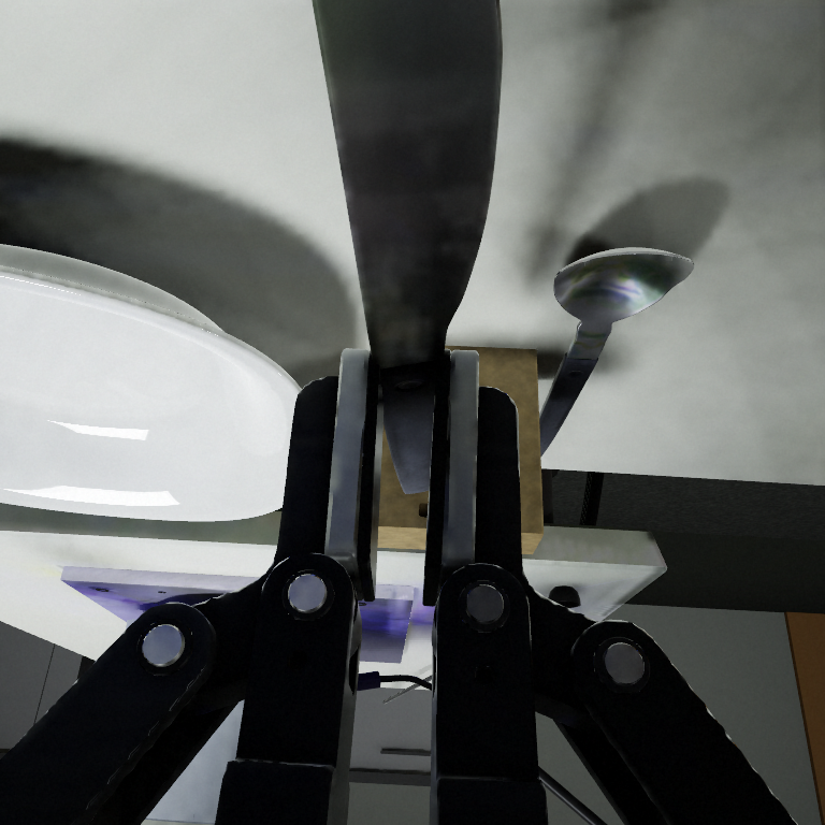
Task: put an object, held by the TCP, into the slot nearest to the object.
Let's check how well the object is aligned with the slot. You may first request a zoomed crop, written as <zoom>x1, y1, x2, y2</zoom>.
<zoom>320, 420, 490, 590</zoom>
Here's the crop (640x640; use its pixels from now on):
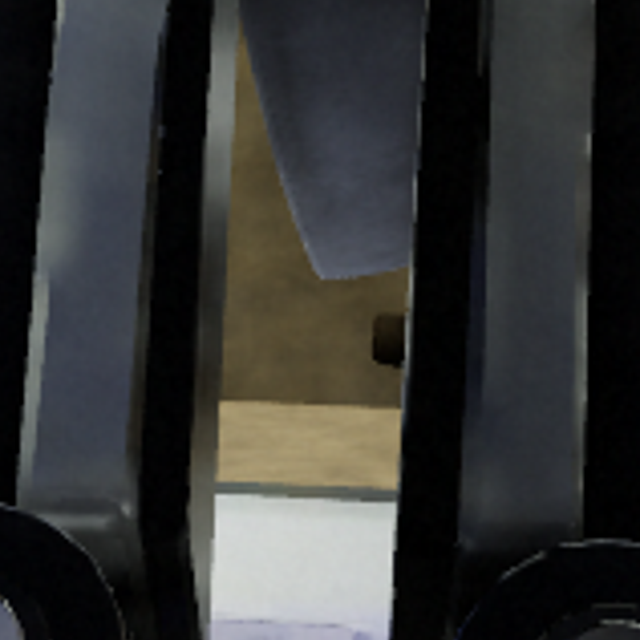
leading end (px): [367, 256]
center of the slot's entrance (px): [435, 343]
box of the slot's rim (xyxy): [371, 313, 499, 372]
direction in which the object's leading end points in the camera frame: [0.02, 0.28, 0.96]
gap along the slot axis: 27.2 mm
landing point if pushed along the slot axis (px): [361, 360]
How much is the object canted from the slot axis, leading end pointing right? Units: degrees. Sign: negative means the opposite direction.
+1
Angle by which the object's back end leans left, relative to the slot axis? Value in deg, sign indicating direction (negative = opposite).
+1
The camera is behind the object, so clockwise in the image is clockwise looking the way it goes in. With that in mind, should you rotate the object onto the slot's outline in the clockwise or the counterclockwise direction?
Rotate it in the clockwise direction.
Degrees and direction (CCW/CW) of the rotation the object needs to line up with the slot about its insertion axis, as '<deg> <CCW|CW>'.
12 CW
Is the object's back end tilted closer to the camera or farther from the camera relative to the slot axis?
closer
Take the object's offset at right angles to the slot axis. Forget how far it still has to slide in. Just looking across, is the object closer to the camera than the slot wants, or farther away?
closer
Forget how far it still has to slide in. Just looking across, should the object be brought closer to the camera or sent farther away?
farther away
